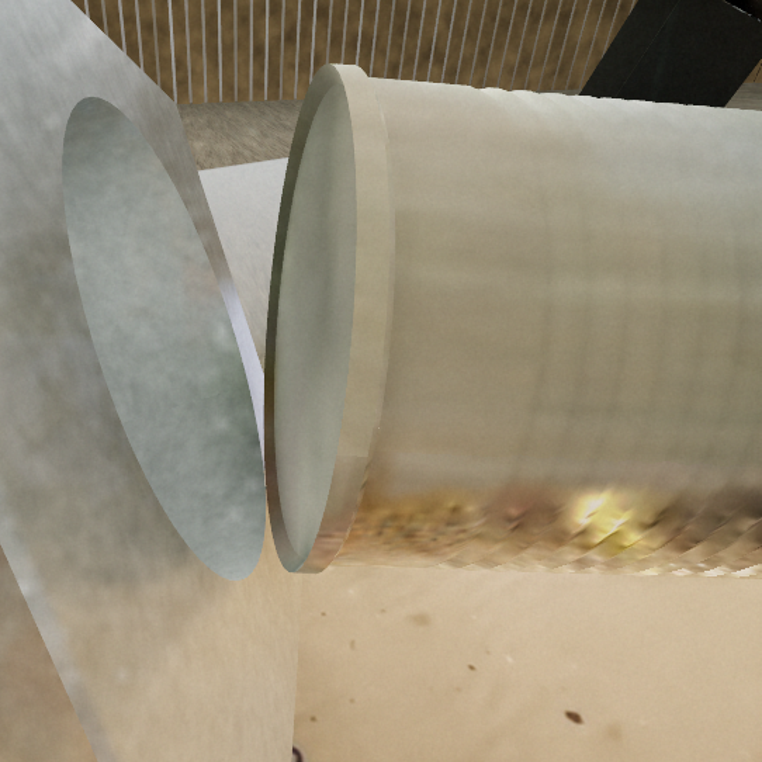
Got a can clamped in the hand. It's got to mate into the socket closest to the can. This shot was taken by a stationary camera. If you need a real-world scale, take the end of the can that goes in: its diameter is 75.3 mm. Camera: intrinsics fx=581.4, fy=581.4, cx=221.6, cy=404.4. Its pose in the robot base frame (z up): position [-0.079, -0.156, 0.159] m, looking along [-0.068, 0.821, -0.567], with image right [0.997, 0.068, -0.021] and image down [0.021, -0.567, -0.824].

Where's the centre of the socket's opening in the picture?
[192, 340]

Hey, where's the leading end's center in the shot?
[291, 329]

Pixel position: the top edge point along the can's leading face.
[308, 82]

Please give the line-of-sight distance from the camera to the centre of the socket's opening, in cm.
9.7 cm

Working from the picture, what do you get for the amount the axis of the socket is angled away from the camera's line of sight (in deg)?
75.5°

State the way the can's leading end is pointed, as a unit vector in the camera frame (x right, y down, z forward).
[-1.00, -0.05, -0.04]

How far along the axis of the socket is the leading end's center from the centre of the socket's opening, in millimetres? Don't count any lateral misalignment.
16.0 mm

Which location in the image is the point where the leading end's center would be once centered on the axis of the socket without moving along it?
[285, 310]

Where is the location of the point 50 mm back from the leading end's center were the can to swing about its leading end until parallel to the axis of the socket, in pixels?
[635, 221]

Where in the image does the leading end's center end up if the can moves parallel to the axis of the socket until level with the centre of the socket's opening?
[199, 358]

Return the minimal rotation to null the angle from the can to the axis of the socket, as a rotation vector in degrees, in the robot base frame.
[2, -25, -3]

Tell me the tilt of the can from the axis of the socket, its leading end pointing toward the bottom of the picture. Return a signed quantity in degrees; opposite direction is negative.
-20.7

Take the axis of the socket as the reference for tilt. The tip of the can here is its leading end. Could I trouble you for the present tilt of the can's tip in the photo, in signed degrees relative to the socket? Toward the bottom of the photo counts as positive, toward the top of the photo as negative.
-20.7°

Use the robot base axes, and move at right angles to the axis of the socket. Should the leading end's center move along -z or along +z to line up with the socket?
+z

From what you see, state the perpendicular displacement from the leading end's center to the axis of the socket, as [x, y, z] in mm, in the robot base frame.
[-1.1, 0.8, 2.9]

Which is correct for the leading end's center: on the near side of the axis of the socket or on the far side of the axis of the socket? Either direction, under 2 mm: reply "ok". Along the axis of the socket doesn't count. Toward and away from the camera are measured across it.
ok

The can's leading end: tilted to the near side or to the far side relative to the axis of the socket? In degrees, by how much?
Near side, 13.8°

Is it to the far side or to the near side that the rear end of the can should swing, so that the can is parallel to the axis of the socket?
Near side

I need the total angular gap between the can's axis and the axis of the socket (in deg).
24.8°
